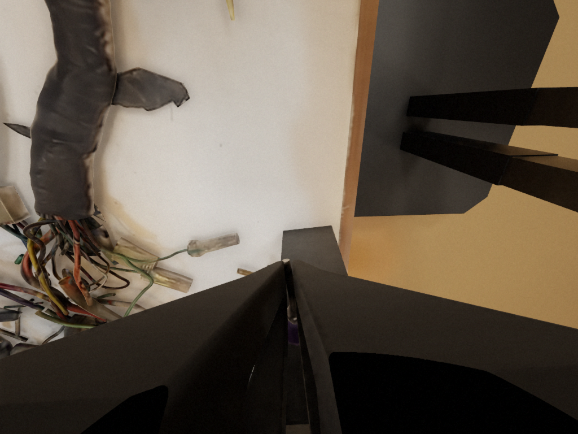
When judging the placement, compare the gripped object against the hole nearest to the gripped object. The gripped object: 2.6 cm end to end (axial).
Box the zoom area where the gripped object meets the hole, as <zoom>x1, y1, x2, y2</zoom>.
<zoom>240, 240, 350, 350</zoom>
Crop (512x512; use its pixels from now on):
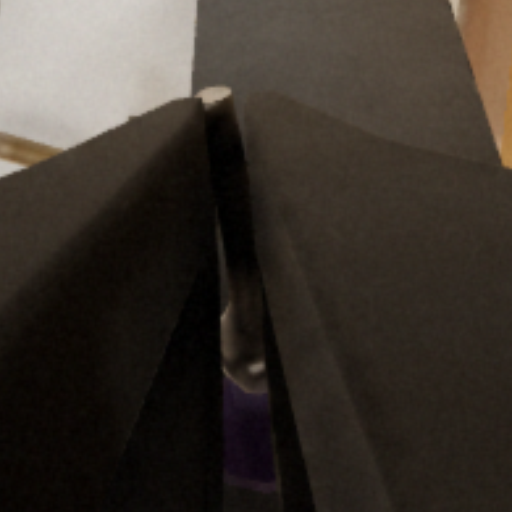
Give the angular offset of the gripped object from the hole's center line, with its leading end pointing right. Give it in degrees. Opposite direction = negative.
0
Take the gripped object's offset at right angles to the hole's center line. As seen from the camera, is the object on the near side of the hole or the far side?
far
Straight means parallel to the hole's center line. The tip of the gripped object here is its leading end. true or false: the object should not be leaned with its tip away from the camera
false
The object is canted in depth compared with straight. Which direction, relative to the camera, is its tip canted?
Toward the camera
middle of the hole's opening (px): (267, 424)
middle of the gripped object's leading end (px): (259, 379)
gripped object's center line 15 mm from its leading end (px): (230, 222)
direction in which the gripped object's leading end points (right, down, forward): [0.17, 0.96, 0.20]
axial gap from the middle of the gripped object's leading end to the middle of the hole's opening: 3.1 mm
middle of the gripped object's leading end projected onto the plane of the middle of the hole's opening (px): (264, 403)
